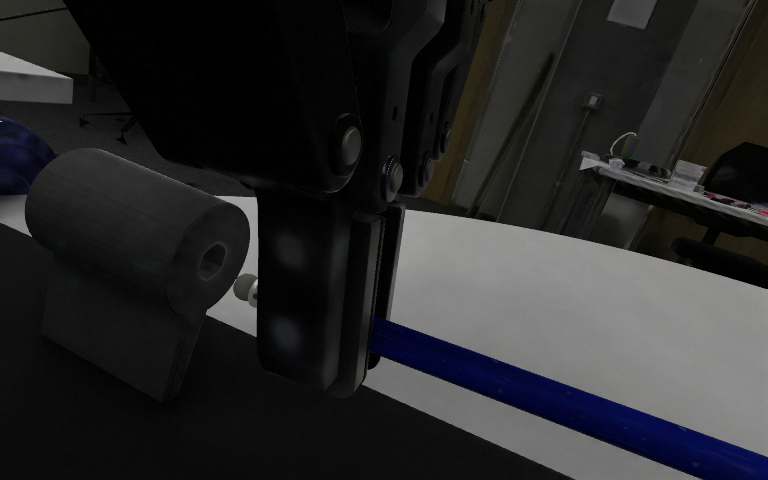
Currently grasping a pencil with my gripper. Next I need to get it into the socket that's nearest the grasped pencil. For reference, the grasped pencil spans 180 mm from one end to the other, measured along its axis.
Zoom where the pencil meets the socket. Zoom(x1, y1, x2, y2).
zoom(160, 210, 270, 320)
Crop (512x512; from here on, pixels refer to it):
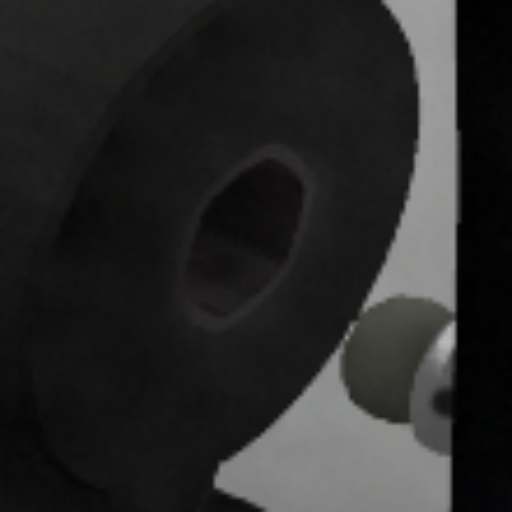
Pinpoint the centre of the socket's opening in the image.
(246, 237)
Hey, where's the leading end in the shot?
(357, 341)
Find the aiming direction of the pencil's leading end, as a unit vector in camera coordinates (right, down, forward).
[-0.92, -0.28, 0.28]
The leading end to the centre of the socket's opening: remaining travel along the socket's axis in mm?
6.5 mm
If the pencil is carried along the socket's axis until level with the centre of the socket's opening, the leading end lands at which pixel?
(248, 290)
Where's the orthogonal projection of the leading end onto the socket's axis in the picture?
(357, 288)
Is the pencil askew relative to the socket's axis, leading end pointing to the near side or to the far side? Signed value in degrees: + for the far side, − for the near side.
+3
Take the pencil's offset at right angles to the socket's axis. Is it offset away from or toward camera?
Away
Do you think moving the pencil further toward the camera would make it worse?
No
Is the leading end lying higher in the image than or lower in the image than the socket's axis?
lower
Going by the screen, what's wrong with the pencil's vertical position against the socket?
It's low
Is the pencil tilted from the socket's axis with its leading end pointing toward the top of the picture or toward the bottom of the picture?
down
